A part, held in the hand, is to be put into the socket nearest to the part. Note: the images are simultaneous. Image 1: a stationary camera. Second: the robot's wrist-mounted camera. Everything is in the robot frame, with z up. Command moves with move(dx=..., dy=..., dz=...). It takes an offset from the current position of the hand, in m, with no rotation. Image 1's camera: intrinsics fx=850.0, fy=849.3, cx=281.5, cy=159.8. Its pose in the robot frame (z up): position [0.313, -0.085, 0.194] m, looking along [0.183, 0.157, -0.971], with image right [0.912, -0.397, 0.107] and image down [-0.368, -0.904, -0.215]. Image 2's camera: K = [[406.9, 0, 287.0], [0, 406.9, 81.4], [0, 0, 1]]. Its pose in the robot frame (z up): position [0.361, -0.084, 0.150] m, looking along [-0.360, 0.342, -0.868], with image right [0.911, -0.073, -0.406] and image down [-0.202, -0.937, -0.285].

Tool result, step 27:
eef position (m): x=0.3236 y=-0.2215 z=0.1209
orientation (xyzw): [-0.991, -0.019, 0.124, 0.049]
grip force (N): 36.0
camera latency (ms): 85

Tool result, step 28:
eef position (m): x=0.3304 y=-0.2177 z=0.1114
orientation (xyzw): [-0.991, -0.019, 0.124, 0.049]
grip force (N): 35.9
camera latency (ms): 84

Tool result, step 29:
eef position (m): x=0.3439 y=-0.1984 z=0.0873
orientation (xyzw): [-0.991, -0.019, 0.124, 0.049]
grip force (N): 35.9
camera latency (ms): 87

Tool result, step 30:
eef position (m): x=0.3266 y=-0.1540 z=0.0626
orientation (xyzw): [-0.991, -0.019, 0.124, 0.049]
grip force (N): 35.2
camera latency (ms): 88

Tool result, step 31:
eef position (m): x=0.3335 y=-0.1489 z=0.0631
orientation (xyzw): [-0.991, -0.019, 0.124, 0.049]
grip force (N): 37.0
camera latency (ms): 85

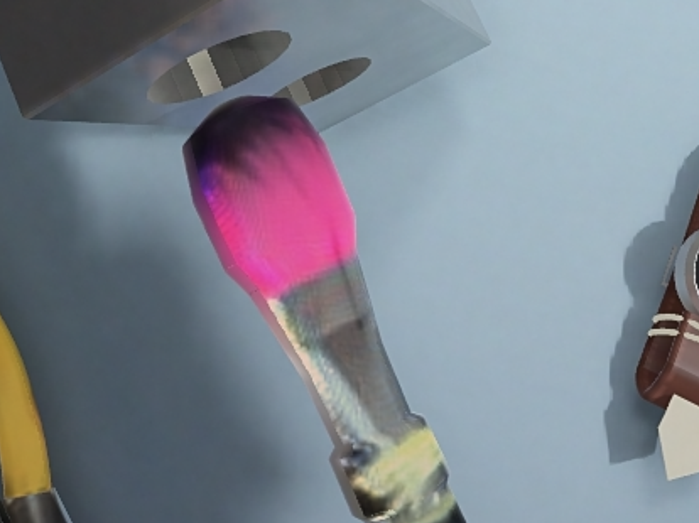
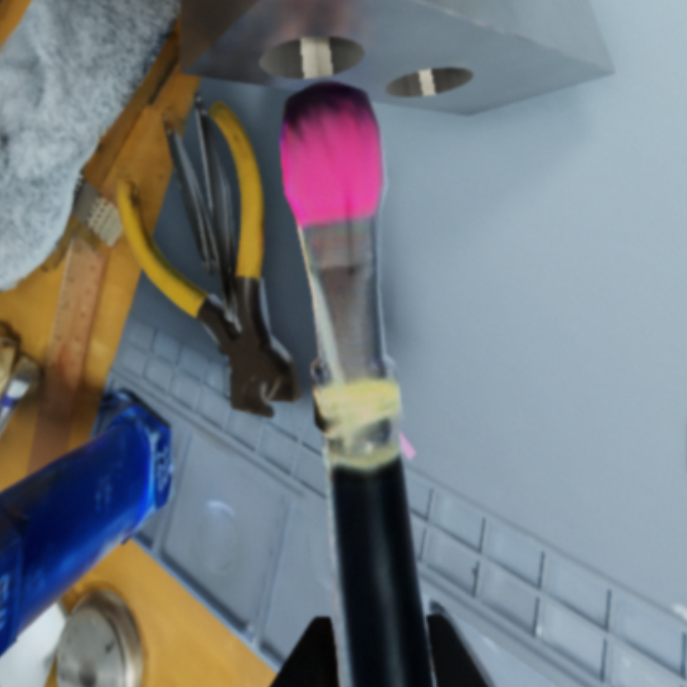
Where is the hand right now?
x=0.3335 y=-0.1489 z=0.0631
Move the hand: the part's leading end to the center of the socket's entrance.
move(dx=-0.0001, dy=0.0044, dz=0.0071)
